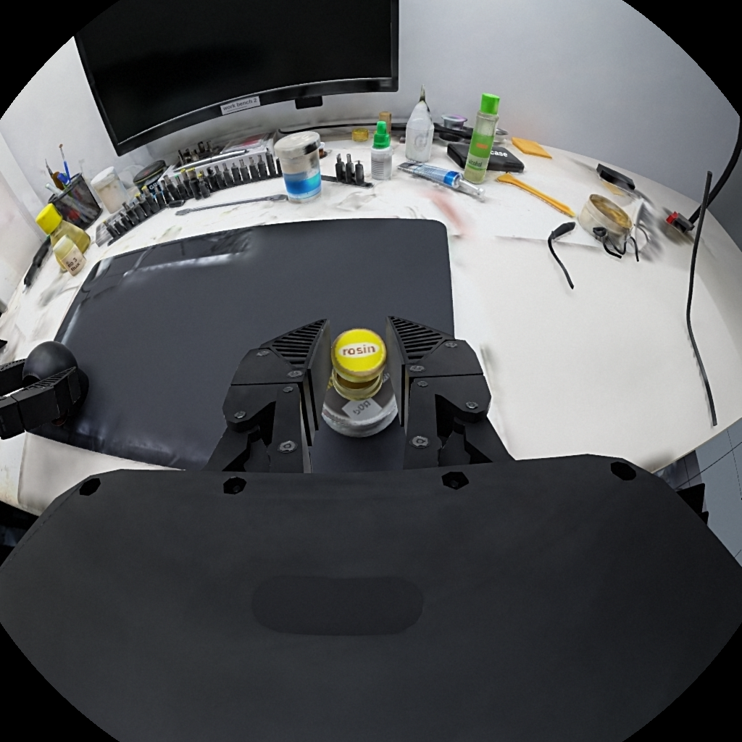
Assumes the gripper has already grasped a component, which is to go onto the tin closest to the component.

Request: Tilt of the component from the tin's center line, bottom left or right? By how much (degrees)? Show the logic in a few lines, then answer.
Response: Bottom at x=359, y=357
10 mm back along its center line: x=358, y=348
If it were straight, that would be at x=358, y=348
The difference has a component of 0.4 px right
At about 1.92 px/mm, that's 0.4 / 1.92 = 0.2 mm
Its top leans asin(0.2 / 10) = 1° that way, so its bottom points left
So: left, 1 degree
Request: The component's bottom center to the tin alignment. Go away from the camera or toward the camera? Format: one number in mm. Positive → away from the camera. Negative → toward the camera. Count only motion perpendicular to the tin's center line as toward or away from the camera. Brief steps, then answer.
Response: Bottom at x=359, y=357, tin at x=356, y=369
Gap along the axis ≈ 8.7 mm
Pushed straight on, it lands at x=360, y=365
Its miss has a component of 3.9 px away from the camera
Scale that way ≈ 1.55 px/mm
Offset = 3.9 / 1.55 = 2.5 mm
So: -2.5
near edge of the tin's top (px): x=359, y=391
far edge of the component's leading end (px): x=356, y=334
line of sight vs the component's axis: 29 degrees
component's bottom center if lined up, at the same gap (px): x=355, y=362
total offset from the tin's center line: 3.5 mm
